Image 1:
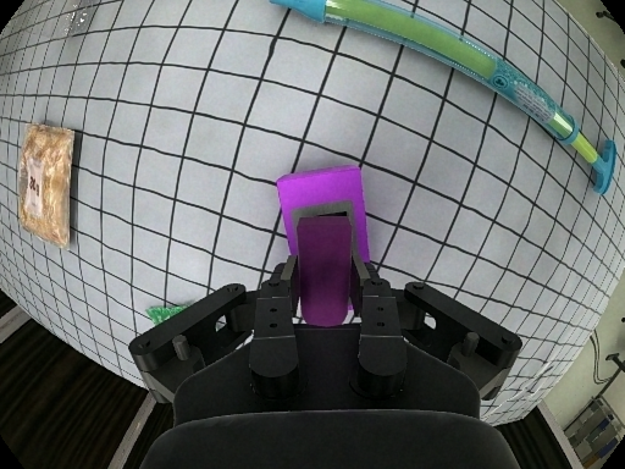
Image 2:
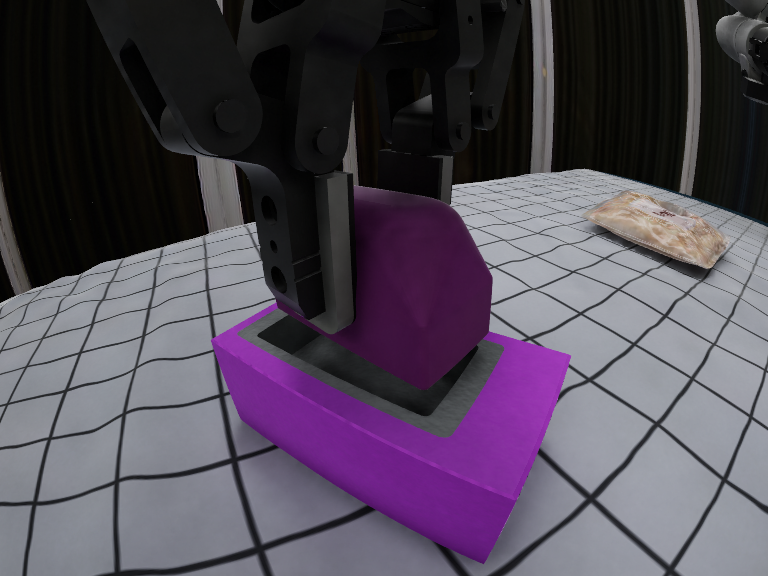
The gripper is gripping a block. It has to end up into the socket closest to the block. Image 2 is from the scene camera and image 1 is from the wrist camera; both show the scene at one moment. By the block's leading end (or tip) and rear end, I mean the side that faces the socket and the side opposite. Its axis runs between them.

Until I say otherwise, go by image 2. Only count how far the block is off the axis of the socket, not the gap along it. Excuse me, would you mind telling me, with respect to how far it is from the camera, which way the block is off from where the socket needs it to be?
Too far from the camera
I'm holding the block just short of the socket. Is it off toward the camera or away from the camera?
It's off away from the camera.
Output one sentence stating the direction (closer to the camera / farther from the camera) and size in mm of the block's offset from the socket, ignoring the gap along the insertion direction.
The block is 1 mm farther from the camera.
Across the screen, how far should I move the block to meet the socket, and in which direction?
4 mm to the left
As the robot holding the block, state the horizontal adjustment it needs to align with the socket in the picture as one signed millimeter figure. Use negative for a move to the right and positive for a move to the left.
+4 mm
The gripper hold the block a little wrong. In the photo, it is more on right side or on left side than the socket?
Right side
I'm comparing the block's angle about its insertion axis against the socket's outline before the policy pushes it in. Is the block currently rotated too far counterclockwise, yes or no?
No.
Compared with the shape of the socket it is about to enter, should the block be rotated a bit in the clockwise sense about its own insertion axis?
No
